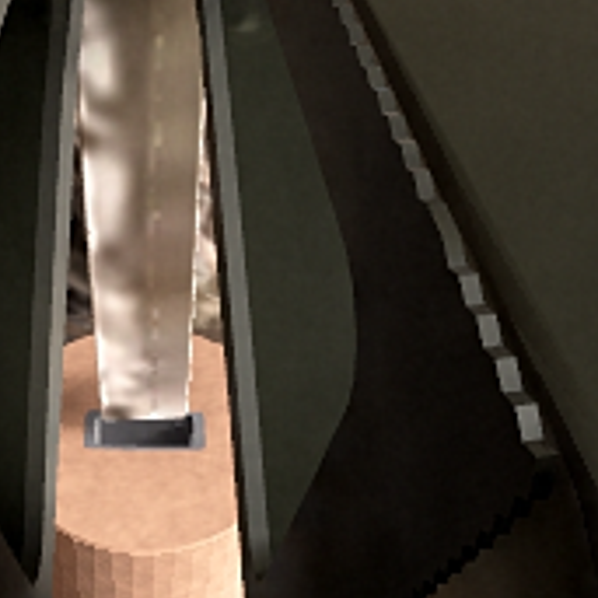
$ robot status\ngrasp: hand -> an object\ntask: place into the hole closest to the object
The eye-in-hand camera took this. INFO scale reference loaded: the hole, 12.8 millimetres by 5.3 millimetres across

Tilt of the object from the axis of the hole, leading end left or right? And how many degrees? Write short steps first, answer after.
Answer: Leading end at (144, 410)
50 mm back along its center line: (139, 91)
If it were straight, that would be at (149, 93)
The difference has a component of 10.3 px left
At about 10.5 px/mm, that's 10.3 / 10.5 = 1.0 mm
Its rear end leans asin(1.0 / 50) = 1° that way, so its leading end points right
Answer: Right, 1 degree
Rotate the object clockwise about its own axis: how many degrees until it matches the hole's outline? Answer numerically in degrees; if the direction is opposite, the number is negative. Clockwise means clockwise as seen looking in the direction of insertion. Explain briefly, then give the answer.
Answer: Across its leading end, its midline runs from (101, 410) to (186, 409)
Matched to the hole, that would run from (101, 409) to (186, 409)
So it's rolled about 1° counterclockwise
Answer: +1
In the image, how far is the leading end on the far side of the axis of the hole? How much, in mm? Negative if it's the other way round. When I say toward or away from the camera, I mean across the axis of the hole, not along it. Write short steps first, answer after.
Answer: Leading end at (144, 410), hole at (144, 430)
Gap along the axis ≈ 7.0 mm
Pushed straight in, it lands at (143, 440)
Its miss has a component of 10.3 px closer to the camera
Scale that way ≈ 6.03 px/mm
Offset = 10.3 / 6.03 = 1.7 mm
Answer: -1.7
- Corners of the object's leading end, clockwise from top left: (101, 398), (186, 396), (187, 421), (101, 422)
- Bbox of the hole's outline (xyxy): [94, 413, 194, 446]
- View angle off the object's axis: 37 degrees
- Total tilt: 1 degree
